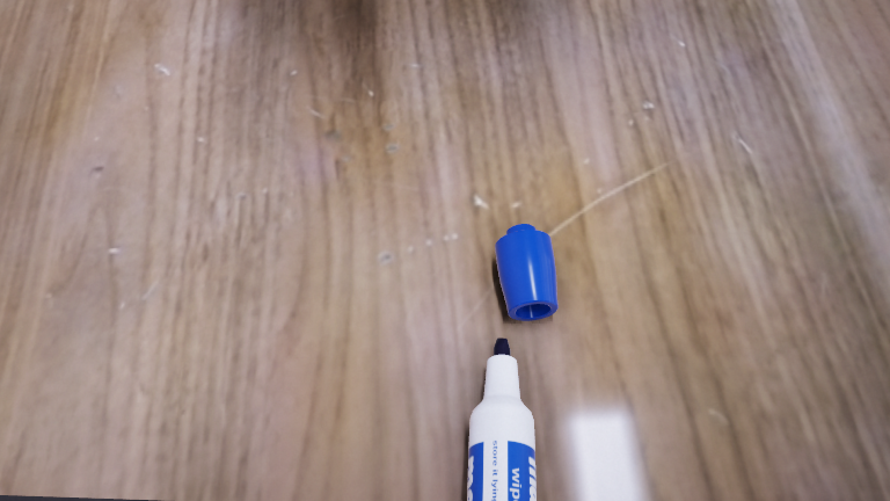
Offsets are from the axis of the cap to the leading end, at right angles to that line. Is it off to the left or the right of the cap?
left
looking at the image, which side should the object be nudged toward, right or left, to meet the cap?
right
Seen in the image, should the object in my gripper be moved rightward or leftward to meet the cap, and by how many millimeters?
Rightward, 10.9 mm
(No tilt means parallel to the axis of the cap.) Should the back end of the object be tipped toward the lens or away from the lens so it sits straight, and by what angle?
Away from the lens, 8.8°
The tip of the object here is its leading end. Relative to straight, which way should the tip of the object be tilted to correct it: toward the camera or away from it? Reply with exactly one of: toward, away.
toward
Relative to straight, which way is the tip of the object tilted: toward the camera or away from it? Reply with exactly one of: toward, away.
away
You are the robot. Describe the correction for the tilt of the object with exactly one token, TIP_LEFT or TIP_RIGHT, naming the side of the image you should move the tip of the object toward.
TIP_LEFT
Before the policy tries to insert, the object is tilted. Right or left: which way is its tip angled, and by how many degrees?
Right, 6.3 degrees
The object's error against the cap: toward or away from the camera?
Away
